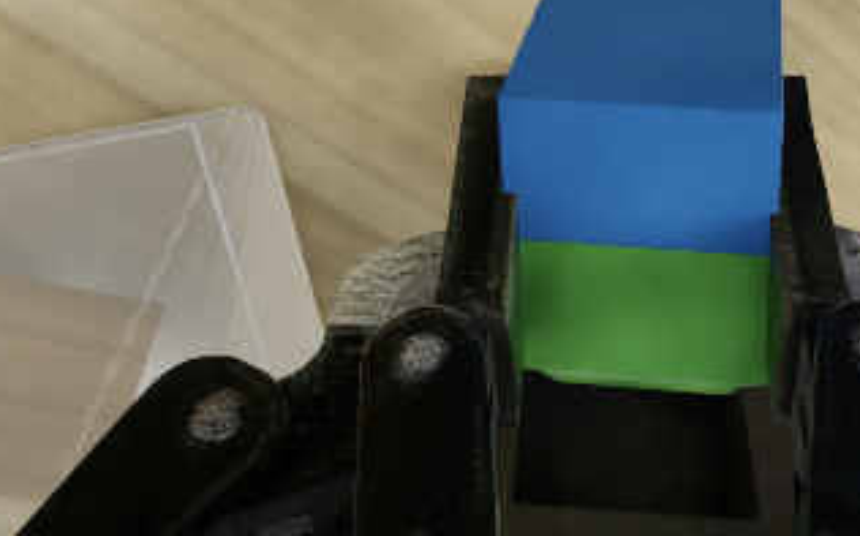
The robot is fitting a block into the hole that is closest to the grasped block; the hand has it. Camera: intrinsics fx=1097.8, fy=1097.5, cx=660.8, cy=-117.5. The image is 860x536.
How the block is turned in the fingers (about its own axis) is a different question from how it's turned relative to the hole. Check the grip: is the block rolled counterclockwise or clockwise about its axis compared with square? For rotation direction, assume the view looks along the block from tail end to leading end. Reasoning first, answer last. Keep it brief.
Across its leading end, its midline runs from [555, 308] to [749, 322]
Square in the fingers, that would run from [554, 317] to [748, 313]
So it's rolled about 7° clockwise
Answer: clockwise
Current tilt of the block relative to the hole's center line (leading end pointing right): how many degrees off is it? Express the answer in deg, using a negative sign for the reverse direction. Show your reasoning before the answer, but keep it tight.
Leading end at [651, 315]
30 mm back along its center line: [652, 129]
If it were straight, that would be at [685, 129]
The difference has a component of 32.5 px left
At about 7.79 px/mm, that's 32.5 / 7.79 = 4.2 mm
Its tail end leans asin(4.2 / 30) = 8° that way, so its leading end points right
Answer: 8
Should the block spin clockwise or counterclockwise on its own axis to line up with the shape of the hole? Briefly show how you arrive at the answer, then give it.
Across its leading end, its midline runs from [555, 308] to [749, 322]
Matched to the hole, that would run from [554, 317] to [748, 312]
So it's rolled about 8° clockwise
Answer: counterclockwise
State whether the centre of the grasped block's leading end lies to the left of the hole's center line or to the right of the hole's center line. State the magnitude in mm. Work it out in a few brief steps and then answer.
Leading end at [651, 315], hole at [634, 411]
Gap along the axis ≈ 17.7 mm
Pushed straight in, it lands at [633, 413]
Its miss has a component of 0.4 px left
Scale that way ≈ 6.98 px/mm
Offset = 0.4 / 6.98 = 0.1 mm
Answer: 0.1 mm left
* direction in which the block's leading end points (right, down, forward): [-0.01, 0.94, 0.35]
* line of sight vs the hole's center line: 45°
